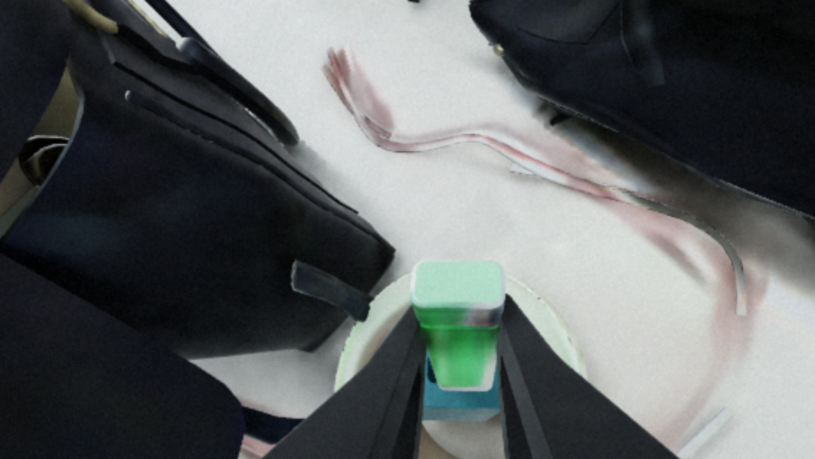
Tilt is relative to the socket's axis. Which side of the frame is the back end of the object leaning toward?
Left

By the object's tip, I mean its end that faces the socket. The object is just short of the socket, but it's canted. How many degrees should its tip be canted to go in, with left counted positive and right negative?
+14°

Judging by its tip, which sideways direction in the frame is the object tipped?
Right

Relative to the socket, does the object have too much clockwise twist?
Yes.

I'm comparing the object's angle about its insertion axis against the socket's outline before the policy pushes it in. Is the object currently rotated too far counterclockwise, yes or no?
No.

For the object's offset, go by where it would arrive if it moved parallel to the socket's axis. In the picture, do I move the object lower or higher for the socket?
Move it higher in the picture.

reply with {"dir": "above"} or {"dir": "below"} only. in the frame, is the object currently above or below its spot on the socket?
{"dir": "below"}

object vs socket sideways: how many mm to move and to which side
1.1 mm, left
